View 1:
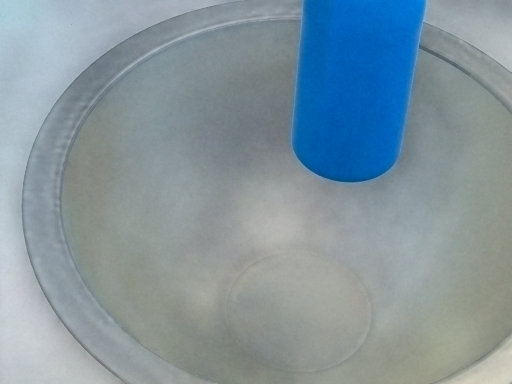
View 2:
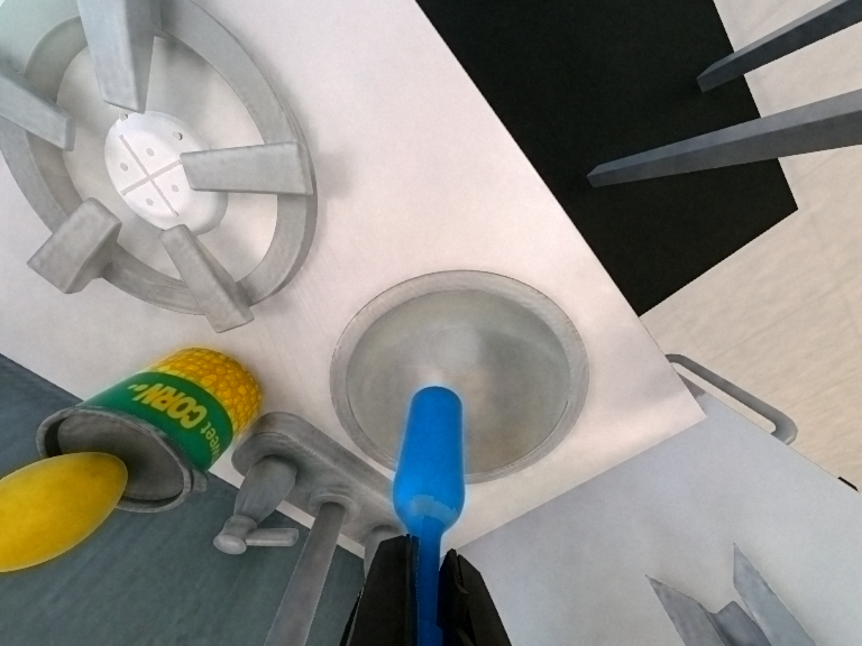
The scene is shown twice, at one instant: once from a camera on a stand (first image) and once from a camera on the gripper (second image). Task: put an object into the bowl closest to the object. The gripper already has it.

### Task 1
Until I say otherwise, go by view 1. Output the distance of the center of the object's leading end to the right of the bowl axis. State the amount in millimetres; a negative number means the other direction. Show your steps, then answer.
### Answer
Leading end at (345, 148), bowl at (309, 186)
Gap along the axis ≈ 6.7 mm
Pushed straight in, it lands at (342, 163)
Its miss has a component of 29.7 px right
Scale that way ≈ 3.46 px/mm
Offset = 29.7 / 3.46 = 8.6 mm
So: +8.6

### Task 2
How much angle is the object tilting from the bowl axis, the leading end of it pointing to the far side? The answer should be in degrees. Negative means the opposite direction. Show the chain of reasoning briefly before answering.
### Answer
Leading end at (345, 148)
50 mm back along its center line: (363, 7)
If it were straight, that would be at (364, 19)
The difference has a component of 11.7 px to the far side
At about 2.59 px/mm, that's 11.7 / 2.59 = 4.5 mm
Its back end leans asin(4.5 / 50) = 5° that way, so its leading end points to the near side
So: -5

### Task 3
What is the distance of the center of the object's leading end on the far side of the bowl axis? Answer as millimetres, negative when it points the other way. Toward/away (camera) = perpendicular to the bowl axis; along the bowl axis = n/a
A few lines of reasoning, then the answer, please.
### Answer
View 1: leading end at (345, 148), bowl at (309, 186)
View 2: leading end at (436, 404), bowl at (457, 398)
Let g be the gap along the axis, d the offset away from view 1's camera, and s the offset to the right in view 1
s ≈ 8.6 mm
In view 1 it looks 11.9 mm out along the axis: 0.65 g + 0.76 d - 0.01 s = 11.9
In view 2 it looks -13.1 mm across the axis (right is positive): -0.86 d - 0.51 s = -13.1
Solving: g = 6.6 mm, d = 10.1 mm
So: +10.1
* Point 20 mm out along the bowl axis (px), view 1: (315, 139)
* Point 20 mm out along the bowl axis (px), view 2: (459, 421)
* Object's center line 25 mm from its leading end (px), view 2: (433, 438)
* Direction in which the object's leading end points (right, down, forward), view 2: [0.08, -0.44, 0.89]
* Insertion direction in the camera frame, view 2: [0.02, -0.39, 0.92]
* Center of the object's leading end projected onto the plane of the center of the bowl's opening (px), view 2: (436, 397)

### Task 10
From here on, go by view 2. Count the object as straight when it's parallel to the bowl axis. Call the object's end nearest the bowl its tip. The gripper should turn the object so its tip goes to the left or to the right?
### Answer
So the tip goes to the left.

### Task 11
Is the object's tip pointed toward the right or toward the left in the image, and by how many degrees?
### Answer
Toward the right, 4°
